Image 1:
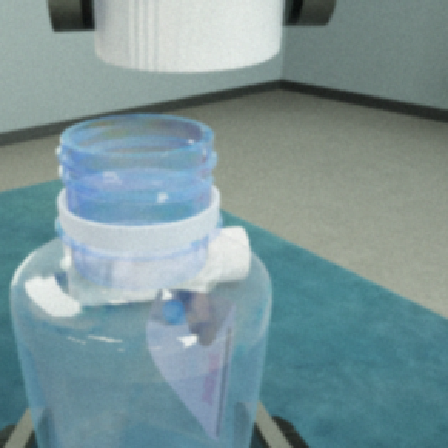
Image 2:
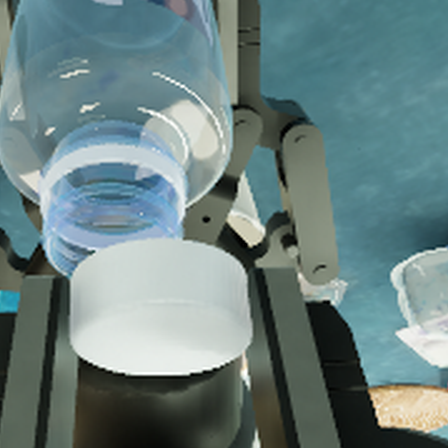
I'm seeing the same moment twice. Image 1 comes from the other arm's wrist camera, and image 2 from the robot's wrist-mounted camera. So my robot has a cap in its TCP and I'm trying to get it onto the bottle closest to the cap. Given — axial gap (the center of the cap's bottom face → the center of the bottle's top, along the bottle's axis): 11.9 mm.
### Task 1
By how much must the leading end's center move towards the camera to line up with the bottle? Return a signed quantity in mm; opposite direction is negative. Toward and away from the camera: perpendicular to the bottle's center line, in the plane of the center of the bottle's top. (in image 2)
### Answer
-6.8
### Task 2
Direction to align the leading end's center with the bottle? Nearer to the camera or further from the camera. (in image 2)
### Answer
Further
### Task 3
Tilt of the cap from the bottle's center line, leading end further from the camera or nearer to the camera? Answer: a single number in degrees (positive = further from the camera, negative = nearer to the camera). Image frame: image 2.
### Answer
-5
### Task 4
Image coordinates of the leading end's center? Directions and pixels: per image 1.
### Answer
(186, 48)
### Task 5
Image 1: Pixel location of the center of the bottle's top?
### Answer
(136, 132)
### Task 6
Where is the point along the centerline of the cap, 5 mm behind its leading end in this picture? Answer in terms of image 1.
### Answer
(187, 14)
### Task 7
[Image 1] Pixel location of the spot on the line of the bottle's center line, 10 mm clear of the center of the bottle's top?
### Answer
(135, 68)
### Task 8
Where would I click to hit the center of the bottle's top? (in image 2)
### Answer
(112, 252)
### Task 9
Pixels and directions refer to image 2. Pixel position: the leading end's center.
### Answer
(157, 284)
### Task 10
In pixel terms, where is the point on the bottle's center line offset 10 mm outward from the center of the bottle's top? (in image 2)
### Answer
(111, 294)
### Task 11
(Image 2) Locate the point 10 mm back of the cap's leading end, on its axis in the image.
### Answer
(159, 335)
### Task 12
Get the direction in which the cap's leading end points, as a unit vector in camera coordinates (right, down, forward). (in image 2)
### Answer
[0.01, -0.82, 0.58]
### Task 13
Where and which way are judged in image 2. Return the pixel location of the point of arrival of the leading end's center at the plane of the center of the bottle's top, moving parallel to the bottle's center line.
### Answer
(155, 231)
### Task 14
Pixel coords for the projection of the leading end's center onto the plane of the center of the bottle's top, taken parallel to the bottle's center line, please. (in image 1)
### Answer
(184, 122)
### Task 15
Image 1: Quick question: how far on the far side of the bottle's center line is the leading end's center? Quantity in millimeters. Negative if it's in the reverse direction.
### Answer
6.6
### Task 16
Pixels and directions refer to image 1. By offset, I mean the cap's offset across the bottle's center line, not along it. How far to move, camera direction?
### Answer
6.6 mm toward the camera.
